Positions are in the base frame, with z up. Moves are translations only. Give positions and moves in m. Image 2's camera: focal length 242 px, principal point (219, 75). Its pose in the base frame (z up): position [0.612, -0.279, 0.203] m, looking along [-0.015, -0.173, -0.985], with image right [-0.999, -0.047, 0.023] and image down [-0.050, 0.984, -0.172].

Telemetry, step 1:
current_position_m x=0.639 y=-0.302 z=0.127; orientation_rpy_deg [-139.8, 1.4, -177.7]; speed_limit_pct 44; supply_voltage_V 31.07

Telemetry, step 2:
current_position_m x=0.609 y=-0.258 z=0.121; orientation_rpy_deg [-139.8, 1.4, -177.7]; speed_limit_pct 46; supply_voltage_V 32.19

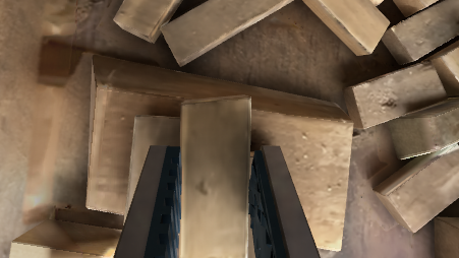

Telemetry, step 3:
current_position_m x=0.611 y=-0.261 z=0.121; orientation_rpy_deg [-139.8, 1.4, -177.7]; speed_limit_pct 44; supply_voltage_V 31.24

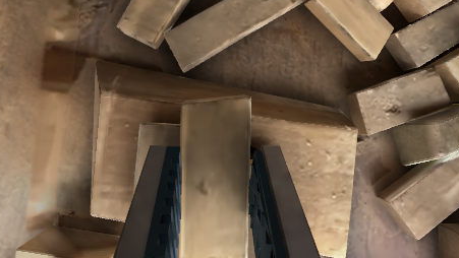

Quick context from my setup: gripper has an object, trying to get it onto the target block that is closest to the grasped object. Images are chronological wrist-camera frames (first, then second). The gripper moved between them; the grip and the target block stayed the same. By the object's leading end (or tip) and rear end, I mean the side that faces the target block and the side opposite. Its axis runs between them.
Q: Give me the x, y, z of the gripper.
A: x=0.611 y=-0.261 z=0.121
